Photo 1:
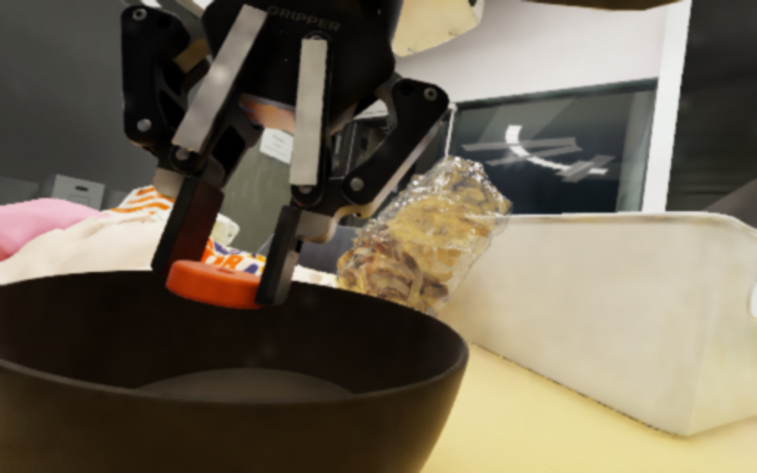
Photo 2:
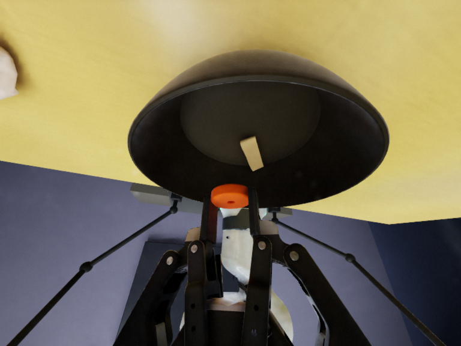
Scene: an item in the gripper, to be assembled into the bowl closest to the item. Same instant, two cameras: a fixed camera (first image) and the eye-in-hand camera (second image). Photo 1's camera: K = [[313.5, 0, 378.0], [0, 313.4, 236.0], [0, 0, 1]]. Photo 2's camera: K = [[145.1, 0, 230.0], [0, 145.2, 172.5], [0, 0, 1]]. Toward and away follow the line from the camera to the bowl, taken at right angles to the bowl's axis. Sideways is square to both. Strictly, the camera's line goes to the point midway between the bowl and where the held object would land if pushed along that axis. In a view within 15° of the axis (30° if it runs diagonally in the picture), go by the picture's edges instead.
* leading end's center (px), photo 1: [218, 296]
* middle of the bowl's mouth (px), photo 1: [270, 303]
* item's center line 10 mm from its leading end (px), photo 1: [226, 271]
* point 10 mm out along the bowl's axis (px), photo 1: [274, 280]
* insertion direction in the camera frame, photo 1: [-0.16, 0.99, -0.04]
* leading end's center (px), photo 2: [231, 192]
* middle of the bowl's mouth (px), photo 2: [245, 182]
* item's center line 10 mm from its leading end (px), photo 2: [231, 202]
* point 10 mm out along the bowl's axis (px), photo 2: [245, 194]
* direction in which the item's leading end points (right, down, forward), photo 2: [-0.01, -0.84, 0.54]
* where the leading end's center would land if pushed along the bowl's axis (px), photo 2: [231, 189]
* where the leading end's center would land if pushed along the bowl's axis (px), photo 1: [217, 303]
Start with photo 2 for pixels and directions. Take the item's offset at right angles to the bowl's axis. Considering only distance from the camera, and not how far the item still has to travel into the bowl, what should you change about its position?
Move it closer to the camera
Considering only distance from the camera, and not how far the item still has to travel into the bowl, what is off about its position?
It is too far from the camera
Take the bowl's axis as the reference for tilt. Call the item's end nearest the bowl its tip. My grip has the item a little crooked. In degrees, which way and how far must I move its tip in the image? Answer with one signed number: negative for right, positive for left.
-5°
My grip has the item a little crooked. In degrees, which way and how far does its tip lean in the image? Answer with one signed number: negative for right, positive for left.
5°
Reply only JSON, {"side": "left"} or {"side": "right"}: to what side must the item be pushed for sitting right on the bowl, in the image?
{"side": "right"}
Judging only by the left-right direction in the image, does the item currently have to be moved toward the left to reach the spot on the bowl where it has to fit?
No
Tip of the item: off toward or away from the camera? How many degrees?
Away, 5°
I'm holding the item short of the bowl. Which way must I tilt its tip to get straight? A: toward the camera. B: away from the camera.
A
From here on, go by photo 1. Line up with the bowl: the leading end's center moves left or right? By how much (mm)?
right, 20.0 mm
